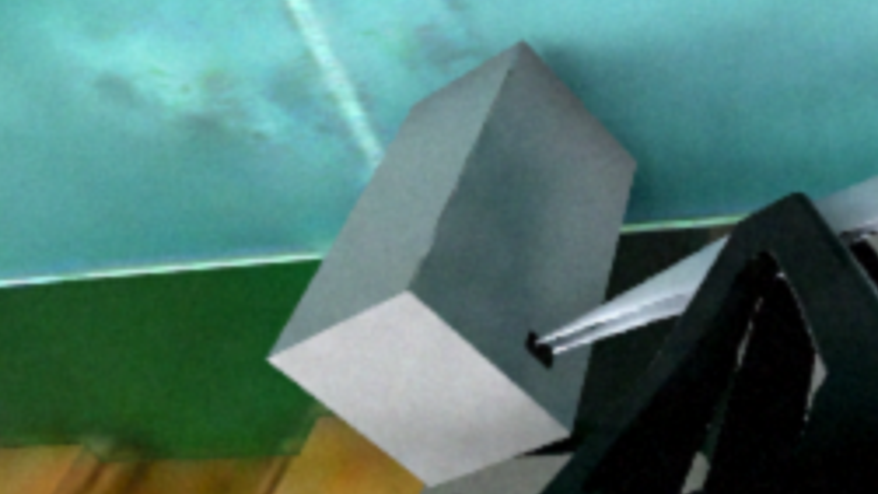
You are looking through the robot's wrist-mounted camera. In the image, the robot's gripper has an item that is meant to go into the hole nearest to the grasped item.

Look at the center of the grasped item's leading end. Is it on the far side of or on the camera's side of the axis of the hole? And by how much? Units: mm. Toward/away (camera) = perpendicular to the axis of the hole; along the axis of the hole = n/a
camera's side, 1.9 mm
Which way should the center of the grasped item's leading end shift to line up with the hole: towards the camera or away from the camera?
away
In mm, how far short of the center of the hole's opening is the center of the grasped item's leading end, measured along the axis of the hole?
3.0 mm
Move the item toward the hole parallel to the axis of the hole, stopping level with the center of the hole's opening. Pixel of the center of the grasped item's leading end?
[534, 351]
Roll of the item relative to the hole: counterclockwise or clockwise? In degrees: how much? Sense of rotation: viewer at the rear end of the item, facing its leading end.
Hard to tell from this view: somewhere between 6° counterclockwise and 40° counterclockwise. A closer look or another angle would help.
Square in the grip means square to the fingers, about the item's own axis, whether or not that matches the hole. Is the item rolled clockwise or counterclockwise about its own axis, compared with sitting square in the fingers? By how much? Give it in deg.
Unclear from this view: probably between 4° counterclockwise and 39° counterclockwise. A closer look or another angle would help.
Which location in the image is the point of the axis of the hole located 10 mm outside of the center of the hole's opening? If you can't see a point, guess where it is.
[578, 334]
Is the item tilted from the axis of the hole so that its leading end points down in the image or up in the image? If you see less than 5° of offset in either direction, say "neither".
neither
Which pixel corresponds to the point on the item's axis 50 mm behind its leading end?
[758, 254]
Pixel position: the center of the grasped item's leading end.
[545, 347]
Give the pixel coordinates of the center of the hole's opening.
[540, 350]
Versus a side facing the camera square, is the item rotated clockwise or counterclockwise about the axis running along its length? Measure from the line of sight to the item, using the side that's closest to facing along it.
clockwise
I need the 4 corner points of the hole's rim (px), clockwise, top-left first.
[530, 328], [555, 351], [550, 371], [523, 347]
